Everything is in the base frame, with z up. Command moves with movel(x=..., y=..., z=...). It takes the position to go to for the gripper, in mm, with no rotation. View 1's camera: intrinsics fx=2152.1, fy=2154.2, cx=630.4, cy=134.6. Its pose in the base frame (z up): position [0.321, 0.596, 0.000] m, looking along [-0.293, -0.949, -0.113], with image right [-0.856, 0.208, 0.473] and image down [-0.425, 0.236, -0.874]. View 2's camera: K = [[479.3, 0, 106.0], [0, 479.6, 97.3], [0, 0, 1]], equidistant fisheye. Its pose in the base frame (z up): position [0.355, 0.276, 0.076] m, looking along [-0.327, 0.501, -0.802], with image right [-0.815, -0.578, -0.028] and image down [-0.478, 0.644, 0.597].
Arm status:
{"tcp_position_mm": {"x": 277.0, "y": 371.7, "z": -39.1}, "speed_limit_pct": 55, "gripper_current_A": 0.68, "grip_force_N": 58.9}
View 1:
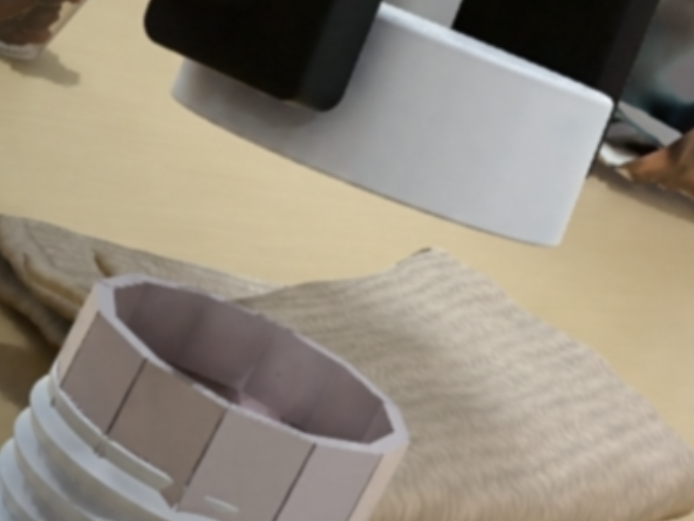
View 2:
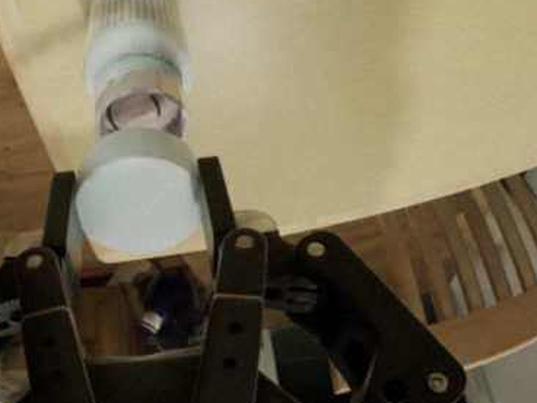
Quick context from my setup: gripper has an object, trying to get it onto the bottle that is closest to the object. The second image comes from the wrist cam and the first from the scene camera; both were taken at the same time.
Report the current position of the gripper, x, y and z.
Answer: {"x": 277.0, "y": 371.7, "z": -39.1}
